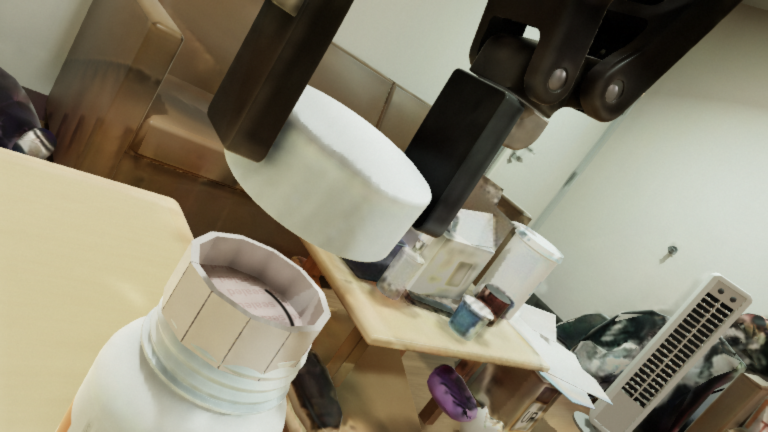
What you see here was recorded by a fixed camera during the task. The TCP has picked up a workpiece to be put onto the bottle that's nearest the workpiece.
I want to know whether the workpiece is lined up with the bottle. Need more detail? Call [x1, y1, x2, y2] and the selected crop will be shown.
[90, 50, 440, 400]
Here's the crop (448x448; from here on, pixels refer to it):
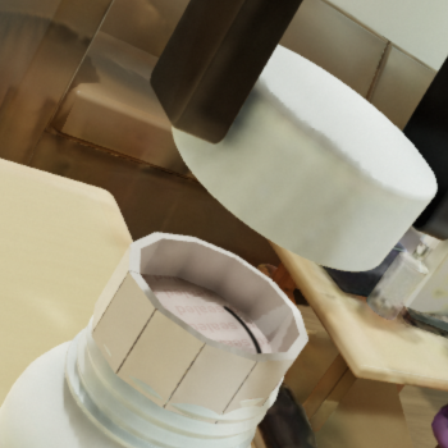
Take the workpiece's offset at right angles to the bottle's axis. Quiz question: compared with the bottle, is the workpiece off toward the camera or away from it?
Toward it
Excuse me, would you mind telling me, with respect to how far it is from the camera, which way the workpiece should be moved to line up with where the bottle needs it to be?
Farther from the camera
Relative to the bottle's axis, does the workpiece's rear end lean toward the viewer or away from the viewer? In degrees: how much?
toward, 5°
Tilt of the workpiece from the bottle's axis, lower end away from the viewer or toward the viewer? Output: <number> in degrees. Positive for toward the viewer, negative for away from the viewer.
-5
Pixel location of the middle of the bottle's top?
(222, 293)
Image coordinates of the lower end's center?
(284, 185)
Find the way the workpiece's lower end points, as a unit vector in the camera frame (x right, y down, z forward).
[-0.59, 0.74, 0.32]
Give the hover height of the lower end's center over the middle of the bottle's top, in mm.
25.4 mm
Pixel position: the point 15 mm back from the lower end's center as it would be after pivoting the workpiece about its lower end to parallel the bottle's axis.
(328, 115)
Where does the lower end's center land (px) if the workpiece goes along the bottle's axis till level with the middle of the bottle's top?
(214, 294)
